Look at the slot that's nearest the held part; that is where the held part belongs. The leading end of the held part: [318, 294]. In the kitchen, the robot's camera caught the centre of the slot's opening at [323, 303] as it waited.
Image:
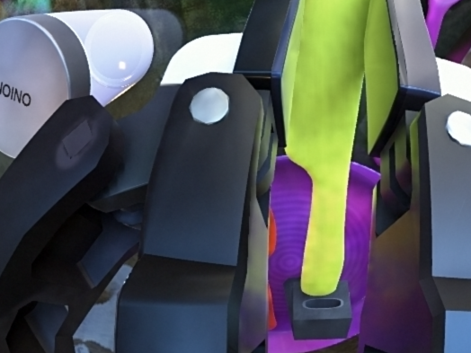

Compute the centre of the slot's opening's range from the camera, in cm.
19.6 cm

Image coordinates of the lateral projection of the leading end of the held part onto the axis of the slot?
[324, 295]

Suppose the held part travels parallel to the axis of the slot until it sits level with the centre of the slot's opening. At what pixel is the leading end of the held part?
[317, 302]

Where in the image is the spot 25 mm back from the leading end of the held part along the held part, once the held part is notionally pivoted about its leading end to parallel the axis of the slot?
[320, 269]

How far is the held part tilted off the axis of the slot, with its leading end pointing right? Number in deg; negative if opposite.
-0.5

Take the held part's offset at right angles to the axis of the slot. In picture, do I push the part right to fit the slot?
Yes

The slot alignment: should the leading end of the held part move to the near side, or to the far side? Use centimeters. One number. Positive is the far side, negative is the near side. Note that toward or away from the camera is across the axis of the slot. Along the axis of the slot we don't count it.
-0.04

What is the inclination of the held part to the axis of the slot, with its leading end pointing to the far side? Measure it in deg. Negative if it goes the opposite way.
5.2
